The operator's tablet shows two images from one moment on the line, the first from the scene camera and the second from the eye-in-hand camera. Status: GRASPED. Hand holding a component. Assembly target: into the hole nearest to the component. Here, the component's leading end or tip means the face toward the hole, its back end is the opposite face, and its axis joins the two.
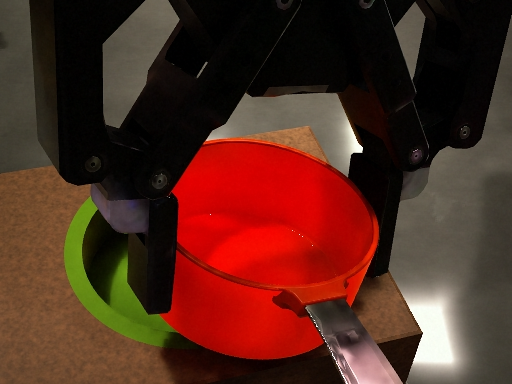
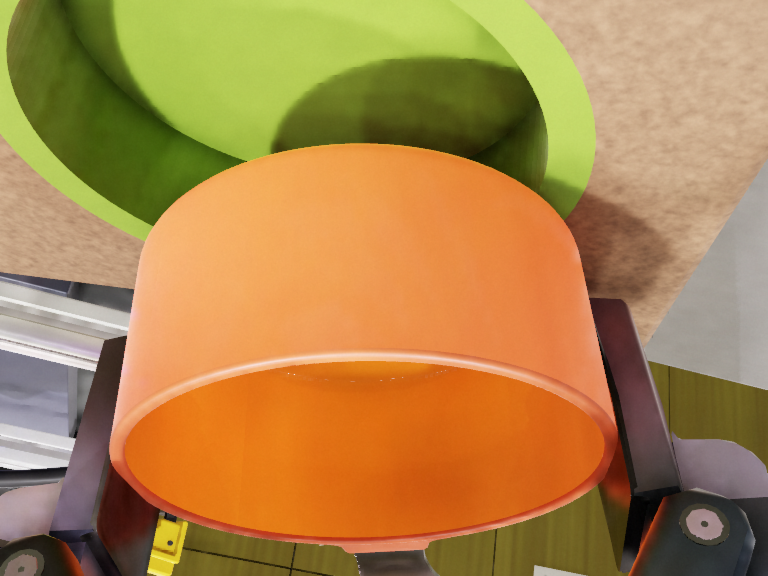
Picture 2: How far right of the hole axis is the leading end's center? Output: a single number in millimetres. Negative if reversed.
+16.4
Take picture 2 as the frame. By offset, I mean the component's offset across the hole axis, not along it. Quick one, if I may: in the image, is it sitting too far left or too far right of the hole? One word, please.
right
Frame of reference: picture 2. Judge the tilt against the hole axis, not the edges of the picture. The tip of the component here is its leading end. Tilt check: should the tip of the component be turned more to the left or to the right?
right
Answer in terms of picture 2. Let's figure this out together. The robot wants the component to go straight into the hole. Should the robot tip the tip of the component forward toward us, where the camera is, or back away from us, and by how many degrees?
Forward toward us, 6 degrees.
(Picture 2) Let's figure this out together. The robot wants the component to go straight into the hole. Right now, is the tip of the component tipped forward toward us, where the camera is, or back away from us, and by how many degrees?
Back away from us, 6 degrees.
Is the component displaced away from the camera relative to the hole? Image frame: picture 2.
Yes
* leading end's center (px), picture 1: [245, 281]
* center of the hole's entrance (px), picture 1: [189, 244]
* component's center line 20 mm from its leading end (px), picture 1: [256, 237]
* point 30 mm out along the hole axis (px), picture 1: [190, 184]
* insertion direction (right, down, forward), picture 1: [-0.07, 0.71, 0.70]
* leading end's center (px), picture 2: [362, 276]
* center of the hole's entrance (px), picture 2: [279, 141]
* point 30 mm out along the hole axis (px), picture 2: [235, 331]
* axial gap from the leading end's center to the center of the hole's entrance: 6.2 mm
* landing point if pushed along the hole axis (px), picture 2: [368, 243]
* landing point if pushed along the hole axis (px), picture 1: [244, 293]
